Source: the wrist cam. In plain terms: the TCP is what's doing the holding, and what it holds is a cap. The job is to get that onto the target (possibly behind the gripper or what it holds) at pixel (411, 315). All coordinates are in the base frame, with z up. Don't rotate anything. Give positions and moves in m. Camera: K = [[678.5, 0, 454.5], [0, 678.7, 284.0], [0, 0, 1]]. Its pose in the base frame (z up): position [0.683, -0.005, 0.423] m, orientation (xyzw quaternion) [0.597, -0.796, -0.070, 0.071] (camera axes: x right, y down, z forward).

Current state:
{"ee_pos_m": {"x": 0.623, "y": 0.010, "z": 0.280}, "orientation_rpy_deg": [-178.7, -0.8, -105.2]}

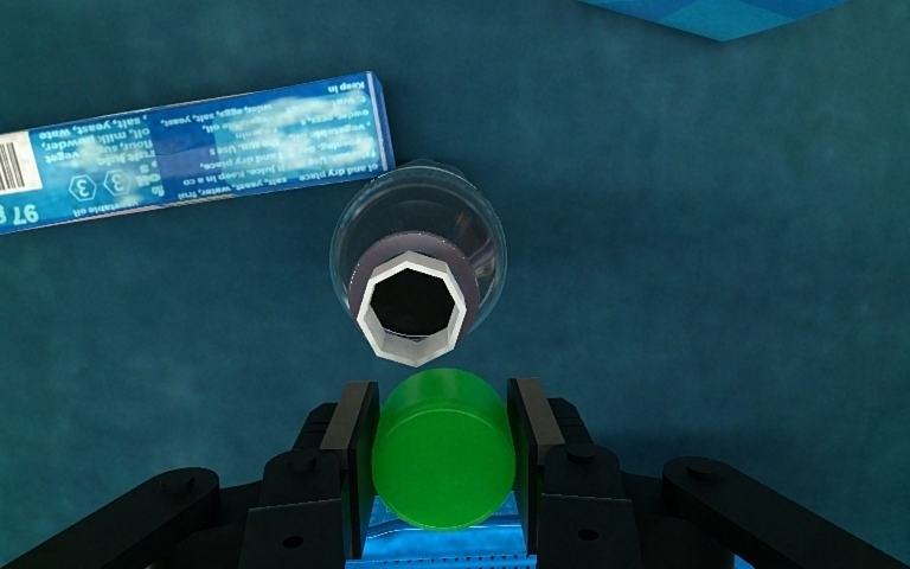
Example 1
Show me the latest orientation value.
[-178.7, -0.8, -105.2]
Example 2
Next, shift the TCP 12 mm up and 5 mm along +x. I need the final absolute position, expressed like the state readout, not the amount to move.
{"x": 0.628, "y": 0.010, "z": 0.292}
